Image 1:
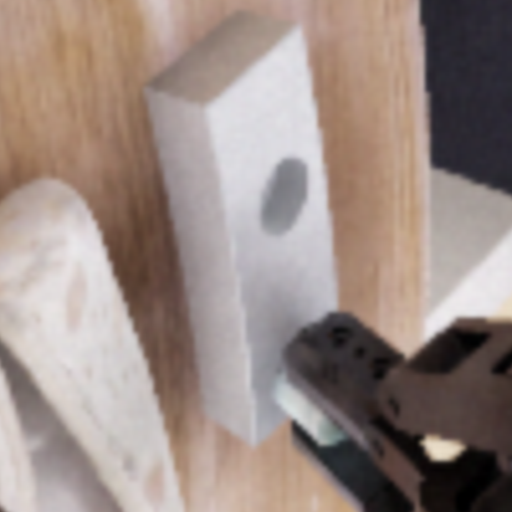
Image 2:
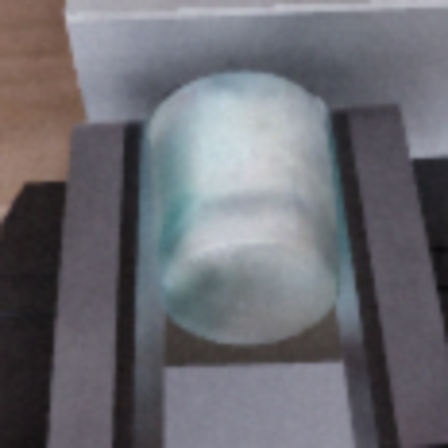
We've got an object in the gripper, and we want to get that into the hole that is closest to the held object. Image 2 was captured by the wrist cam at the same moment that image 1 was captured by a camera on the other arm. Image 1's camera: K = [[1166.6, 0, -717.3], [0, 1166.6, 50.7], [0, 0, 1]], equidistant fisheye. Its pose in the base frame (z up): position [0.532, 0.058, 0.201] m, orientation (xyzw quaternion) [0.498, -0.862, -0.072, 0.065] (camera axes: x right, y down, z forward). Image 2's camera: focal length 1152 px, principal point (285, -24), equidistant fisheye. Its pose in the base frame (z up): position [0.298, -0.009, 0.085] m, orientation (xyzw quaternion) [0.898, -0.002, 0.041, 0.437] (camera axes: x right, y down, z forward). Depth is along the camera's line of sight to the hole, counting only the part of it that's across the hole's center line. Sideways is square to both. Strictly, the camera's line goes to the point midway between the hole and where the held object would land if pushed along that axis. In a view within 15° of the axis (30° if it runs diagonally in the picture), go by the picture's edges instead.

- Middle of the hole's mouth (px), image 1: (301, 359)
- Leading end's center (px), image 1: (302, 375)
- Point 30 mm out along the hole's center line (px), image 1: (381, 406)
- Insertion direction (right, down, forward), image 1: [-0.04, -0.19, 0.98]
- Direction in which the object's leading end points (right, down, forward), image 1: [0.17, -0.30, 0.94]
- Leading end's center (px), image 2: (239, 138)
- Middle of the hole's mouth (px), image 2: (235, 125)
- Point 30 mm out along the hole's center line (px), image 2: (252, 397)
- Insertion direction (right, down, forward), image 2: [-0.07, -0.79, 0.61]
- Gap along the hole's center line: 4.2 mm
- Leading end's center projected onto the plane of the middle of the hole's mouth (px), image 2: (236, 103)
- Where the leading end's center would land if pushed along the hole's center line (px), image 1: (291, 369)
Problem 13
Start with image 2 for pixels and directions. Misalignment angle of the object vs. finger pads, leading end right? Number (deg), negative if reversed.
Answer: -1
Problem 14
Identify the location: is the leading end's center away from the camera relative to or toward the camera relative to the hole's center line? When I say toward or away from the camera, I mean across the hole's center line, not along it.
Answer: Toward
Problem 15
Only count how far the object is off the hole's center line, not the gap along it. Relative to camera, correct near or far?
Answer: Far
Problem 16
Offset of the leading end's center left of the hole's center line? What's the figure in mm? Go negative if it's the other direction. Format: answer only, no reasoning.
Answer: -0.3
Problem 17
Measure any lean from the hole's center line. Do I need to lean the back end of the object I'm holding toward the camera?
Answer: No.
